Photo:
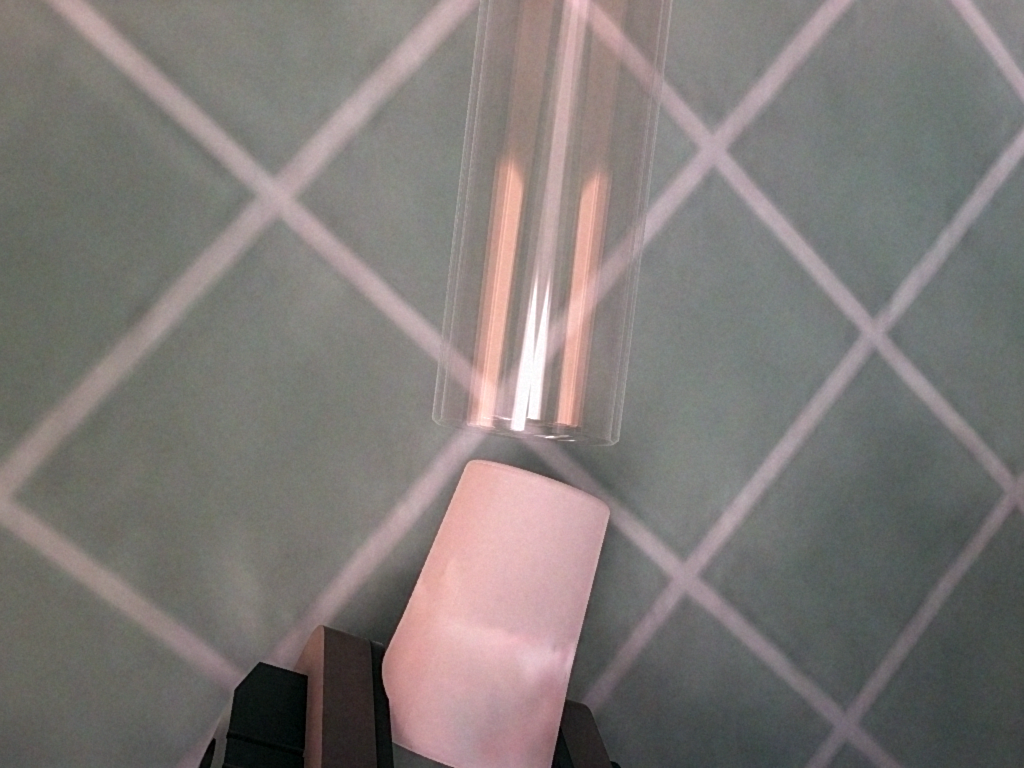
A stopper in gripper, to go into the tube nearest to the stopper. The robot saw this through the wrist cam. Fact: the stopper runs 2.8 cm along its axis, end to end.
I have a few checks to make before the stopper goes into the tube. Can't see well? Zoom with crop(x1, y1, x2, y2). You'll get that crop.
crop(250, 218, 800, 768)
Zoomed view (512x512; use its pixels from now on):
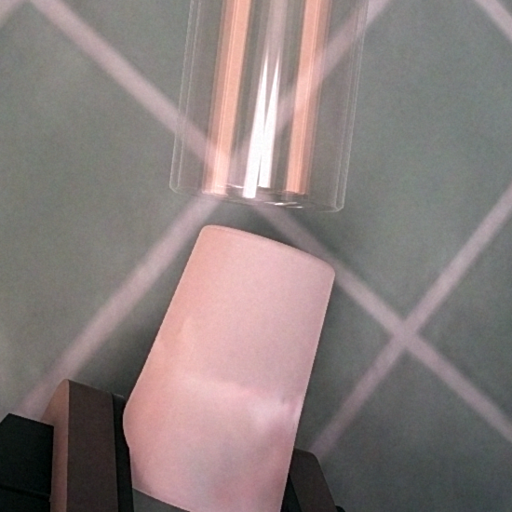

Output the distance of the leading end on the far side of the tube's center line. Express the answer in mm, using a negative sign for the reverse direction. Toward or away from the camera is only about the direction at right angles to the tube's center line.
-0.2

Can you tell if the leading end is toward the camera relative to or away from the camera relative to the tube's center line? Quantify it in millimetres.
0.2 mm toward

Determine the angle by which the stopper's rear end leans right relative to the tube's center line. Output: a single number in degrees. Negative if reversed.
-12

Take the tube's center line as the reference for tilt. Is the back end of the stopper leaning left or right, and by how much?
Left, 12°

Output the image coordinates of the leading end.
(269, 246)

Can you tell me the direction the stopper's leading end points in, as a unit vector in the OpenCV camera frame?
[0.32, -0.93, 0.20]

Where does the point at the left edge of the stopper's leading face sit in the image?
(202, 224)

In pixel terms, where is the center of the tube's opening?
(255, 198)

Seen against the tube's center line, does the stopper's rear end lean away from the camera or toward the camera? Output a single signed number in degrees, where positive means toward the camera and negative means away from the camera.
14

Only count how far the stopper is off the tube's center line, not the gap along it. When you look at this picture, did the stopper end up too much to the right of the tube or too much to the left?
right

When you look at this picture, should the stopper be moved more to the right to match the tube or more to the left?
left

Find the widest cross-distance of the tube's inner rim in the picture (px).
159

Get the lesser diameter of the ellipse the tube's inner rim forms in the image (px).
13

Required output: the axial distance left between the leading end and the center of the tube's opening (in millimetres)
5.2

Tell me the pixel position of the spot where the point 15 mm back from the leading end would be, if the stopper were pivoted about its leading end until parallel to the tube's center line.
(254, 377)

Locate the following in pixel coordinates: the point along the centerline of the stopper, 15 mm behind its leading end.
(226, 375)

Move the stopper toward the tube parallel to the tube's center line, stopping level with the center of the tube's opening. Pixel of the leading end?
(275, 200)

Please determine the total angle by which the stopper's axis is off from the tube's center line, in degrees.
18
